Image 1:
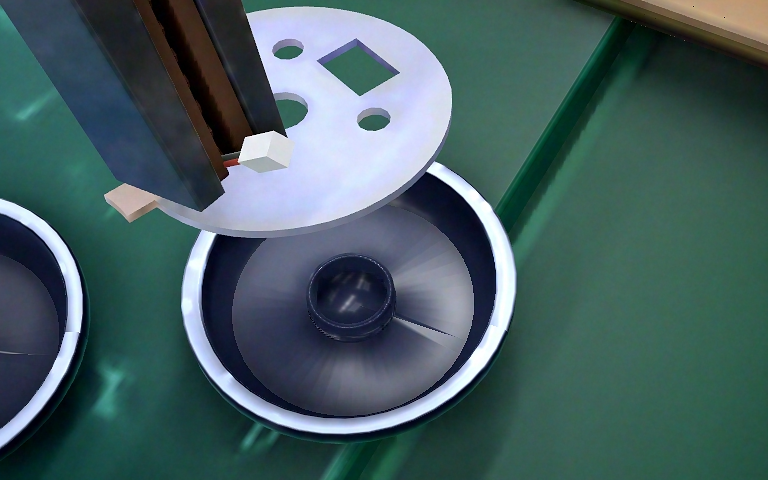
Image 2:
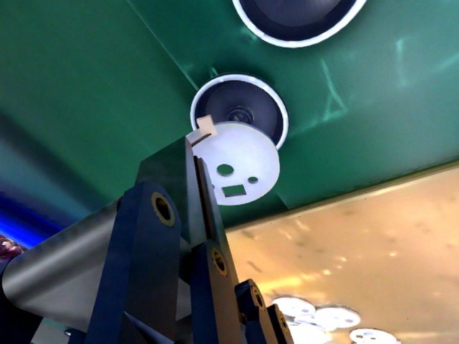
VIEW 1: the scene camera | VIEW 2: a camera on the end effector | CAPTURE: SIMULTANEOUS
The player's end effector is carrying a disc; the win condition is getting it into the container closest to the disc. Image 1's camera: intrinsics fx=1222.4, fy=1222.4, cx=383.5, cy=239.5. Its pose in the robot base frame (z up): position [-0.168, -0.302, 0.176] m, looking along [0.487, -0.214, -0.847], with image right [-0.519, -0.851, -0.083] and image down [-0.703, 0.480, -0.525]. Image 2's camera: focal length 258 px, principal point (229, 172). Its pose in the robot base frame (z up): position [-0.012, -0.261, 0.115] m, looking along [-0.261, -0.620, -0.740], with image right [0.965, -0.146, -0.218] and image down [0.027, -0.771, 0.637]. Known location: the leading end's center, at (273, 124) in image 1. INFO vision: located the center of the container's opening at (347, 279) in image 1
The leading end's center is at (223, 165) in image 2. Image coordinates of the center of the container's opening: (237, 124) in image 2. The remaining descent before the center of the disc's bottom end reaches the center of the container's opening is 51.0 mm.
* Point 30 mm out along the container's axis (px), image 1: (328, 195)
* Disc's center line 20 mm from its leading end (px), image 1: (255, 29)
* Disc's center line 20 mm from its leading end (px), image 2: (219, 196)
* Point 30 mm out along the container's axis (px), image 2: (227, 150)
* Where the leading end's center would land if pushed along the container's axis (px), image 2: (242, 117)
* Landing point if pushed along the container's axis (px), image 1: (314, 279)

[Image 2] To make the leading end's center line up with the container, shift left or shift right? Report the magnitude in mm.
Left, 0.8 mm

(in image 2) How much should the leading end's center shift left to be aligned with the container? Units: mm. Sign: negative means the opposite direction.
0.8

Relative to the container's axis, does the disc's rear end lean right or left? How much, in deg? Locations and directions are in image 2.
Right, 9°

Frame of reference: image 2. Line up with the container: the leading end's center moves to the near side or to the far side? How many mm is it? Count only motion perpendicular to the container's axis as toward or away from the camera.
Far side, 6.5 mm

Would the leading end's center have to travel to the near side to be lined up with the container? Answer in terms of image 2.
No

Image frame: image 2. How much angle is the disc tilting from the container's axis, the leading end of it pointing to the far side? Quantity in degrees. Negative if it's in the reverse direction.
-1

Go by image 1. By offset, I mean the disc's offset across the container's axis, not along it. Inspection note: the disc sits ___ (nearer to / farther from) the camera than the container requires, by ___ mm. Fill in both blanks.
Farther from, 1.6 mm

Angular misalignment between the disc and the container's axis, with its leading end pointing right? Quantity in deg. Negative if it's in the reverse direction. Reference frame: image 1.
-3

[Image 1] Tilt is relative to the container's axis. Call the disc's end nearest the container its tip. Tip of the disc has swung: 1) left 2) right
1
